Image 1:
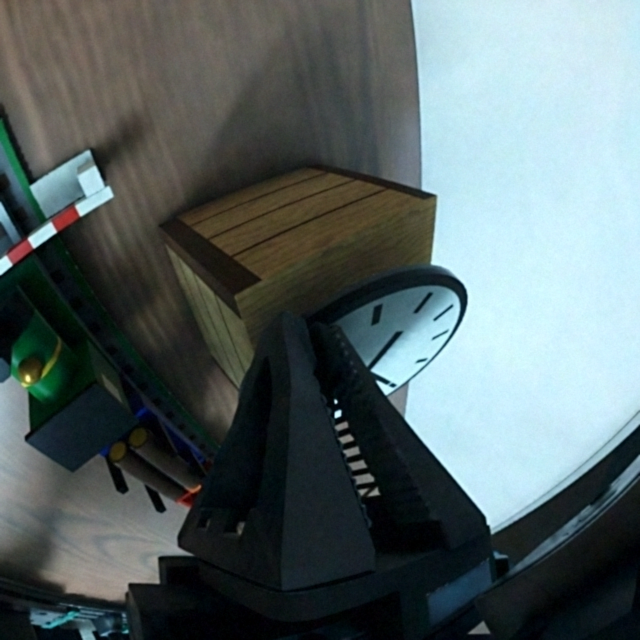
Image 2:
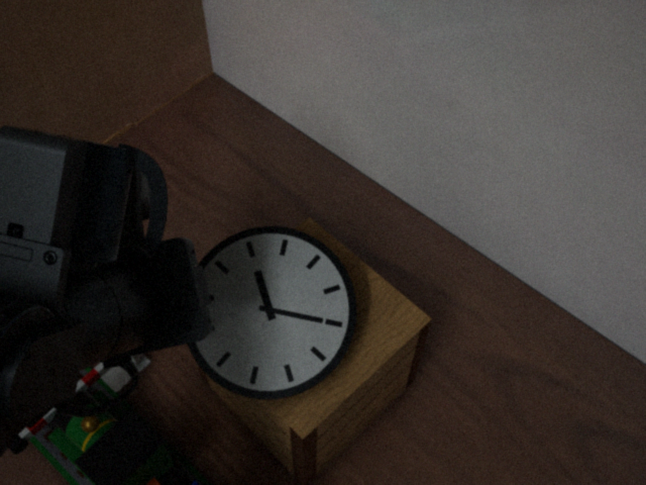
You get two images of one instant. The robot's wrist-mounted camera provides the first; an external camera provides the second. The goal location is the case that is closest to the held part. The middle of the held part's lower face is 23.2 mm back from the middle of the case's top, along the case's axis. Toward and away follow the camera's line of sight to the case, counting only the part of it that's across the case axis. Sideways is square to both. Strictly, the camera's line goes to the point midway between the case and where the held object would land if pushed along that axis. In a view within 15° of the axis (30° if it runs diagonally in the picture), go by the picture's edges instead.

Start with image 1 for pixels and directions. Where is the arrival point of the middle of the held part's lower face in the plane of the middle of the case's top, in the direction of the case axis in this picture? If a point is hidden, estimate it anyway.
(330, 339)
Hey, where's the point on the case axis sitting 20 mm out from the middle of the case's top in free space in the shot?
(386, 349)
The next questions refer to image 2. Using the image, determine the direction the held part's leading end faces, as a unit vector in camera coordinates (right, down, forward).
[0.01, 0.27, 0.96]
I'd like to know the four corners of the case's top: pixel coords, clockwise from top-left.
(180, 314), (309, 216), (432, 318), (302, 440)
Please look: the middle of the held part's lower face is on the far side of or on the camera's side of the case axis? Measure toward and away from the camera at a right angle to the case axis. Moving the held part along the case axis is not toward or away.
camera's side
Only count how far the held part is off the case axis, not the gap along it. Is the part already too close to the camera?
Yes
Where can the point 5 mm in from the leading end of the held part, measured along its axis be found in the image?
(269, 310)
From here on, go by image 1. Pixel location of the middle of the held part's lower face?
(359, 361)
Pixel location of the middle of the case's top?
(363, 333)
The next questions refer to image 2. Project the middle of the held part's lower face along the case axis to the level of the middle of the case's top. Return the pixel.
(271, 325)
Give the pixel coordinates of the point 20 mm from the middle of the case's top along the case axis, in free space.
(306, 304)
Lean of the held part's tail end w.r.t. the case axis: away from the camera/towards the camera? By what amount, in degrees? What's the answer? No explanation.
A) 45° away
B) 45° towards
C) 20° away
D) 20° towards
D
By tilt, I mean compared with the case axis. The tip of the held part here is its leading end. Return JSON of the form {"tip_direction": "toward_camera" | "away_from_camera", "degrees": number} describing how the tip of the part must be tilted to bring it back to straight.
{"tip_direction": "toward_camera", "degrees": 20}
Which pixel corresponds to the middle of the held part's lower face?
(270, 311)
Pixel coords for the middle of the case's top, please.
(306, 316)
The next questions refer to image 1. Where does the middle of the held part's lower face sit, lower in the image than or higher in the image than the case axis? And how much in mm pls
lower, 14.4 mm
